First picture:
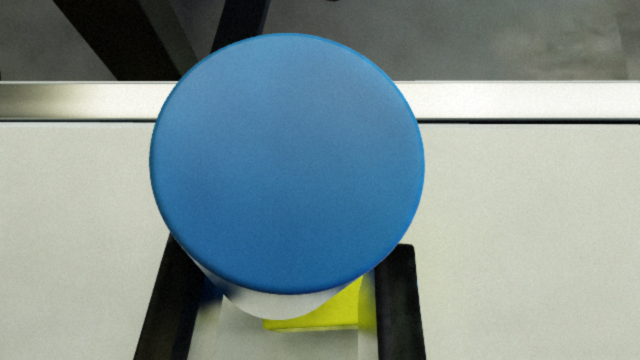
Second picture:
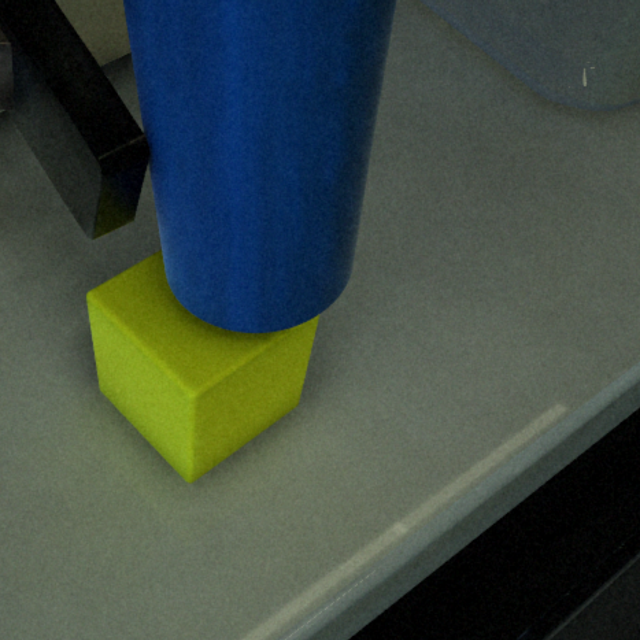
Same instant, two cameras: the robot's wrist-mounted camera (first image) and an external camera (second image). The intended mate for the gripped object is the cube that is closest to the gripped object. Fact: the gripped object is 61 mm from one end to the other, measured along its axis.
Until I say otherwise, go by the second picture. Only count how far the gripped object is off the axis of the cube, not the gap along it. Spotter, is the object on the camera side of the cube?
No
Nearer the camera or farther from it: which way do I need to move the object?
Nearer the camera.
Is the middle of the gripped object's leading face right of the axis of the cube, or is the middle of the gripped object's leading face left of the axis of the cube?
Right
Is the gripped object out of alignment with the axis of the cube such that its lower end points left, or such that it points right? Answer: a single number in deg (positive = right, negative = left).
5.9
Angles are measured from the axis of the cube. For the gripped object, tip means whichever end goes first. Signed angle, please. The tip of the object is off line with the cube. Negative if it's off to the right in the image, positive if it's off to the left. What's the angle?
-5.9°
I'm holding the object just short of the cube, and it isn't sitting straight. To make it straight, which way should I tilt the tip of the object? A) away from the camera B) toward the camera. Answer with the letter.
B
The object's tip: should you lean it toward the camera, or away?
toward
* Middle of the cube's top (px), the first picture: (323, 261)
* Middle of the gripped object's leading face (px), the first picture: (279, 248)
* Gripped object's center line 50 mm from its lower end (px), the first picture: (291, 183)
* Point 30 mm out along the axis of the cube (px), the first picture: (321, 234)
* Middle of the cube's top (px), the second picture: (202, 298)
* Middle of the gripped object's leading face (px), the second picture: (257, 259)
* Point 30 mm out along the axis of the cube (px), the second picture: (209, 141)
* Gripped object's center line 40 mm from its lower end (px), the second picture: (253, 23)
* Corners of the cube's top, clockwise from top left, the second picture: (82, 290), (210, 217), (325, 307), (192, 398)
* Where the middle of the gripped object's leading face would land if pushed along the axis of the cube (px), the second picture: (254, 281)
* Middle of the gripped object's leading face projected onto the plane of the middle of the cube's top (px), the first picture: (281, 252)
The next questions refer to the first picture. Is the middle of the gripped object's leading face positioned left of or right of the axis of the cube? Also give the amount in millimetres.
Left, 9.5 mm
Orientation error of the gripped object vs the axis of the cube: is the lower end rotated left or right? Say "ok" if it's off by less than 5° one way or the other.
Left
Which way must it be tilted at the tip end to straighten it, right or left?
right
